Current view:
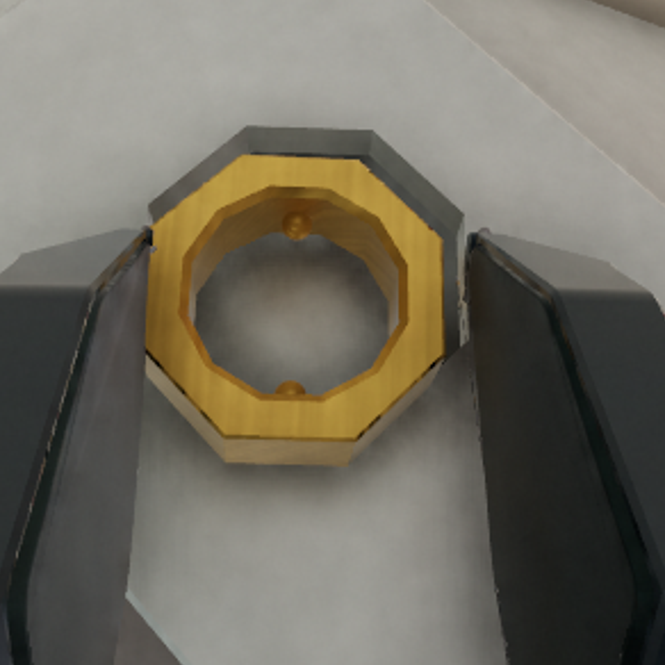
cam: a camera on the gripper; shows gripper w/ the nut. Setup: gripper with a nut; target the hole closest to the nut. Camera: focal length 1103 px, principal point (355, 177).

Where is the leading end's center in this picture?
(291, 325)

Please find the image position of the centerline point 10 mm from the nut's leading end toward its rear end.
(295, 288)

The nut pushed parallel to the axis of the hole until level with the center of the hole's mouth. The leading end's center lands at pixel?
(291, 330)

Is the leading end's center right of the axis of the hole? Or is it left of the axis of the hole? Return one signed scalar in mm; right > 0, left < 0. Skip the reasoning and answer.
-1.3

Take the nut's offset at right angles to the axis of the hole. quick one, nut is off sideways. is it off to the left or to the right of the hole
to the left

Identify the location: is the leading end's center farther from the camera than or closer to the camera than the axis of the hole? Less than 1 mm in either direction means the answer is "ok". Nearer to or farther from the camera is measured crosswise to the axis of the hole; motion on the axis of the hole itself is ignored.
Closer

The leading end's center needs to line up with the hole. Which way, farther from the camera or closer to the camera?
Farther
